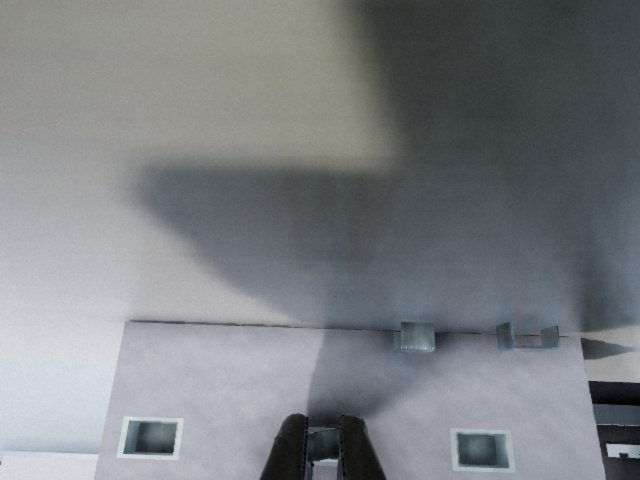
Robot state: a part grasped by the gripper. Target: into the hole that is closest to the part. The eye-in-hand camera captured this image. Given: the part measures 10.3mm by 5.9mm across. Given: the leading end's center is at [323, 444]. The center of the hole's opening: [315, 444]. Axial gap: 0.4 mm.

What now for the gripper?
Twist the part 11° clockwise, as seen from its tail end. Shift the part 2 mm left. Then slide it straight in.

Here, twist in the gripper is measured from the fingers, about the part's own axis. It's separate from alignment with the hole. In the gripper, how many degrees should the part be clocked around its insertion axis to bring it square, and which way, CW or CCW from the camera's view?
11° CW

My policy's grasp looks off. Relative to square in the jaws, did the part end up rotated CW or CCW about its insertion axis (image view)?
CCW

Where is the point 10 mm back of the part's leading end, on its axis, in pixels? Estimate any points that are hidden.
[323, 446]

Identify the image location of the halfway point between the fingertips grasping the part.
[323, 433]

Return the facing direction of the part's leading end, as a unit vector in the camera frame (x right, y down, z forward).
[-0.01, 0.38, 0.92]

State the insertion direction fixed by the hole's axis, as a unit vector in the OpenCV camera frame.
[0.00, 0.38, 0.93]

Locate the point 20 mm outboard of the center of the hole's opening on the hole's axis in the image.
[314, 448]

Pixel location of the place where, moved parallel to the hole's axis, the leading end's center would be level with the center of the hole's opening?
[323, 444]

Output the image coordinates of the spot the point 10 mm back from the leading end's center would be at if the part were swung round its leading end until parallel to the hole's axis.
[323, 446]
